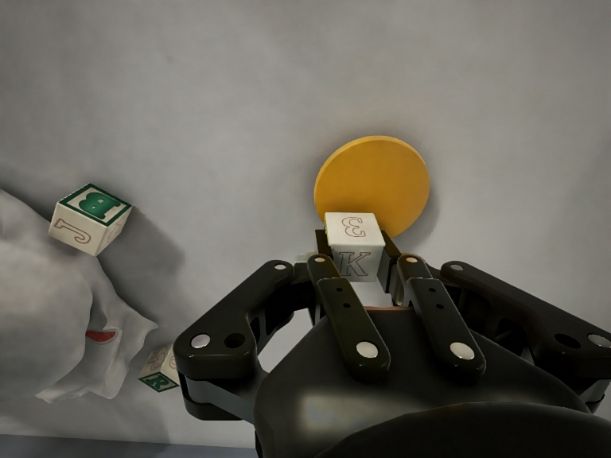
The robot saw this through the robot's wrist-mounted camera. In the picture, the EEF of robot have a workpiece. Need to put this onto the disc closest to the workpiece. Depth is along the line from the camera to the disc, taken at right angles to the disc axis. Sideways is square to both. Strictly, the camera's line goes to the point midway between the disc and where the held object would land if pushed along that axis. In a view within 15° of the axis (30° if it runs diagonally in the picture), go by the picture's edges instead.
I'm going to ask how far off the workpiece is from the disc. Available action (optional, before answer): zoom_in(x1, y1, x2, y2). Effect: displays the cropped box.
zoom_in(230, 70, 520, 360)
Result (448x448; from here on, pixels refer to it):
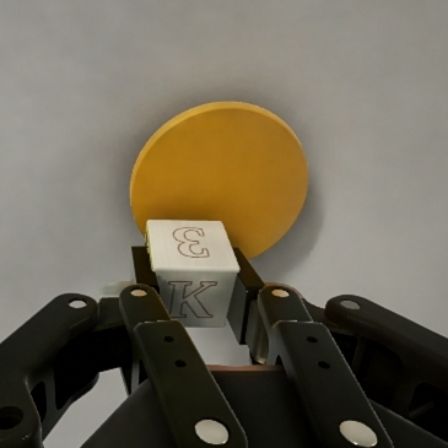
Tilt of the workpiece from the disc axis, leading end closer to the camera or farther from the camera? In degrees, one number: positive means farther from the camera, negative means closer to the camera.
-5
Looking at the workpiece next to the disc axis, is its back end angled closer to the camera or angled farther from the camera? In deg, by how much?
farther, 5°
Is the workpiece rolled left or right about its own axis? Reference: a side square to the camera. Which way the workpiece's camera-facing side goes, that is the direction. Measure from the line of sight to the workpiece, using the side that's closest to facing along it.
right
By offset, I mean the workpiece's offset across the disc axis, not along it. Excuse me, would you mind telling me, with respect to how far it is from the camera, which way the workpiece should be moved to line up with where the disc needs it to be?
Nearer the camera
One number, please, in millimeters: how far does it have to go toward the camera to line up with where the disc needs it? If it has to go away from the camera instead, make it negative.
+14.2 mm
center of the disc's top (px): (218, 196)
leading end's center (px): (180, 249)
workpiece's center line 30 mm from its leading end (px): (191, 299)
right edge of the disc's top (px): (310, 167)
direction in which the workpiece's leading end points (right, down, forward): [-0.02, -0.60, 0.80]
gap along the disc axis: 7.2 mm
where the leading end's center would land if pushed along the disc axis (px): (178, 239)
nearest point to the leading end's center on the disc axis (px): (222, 205)
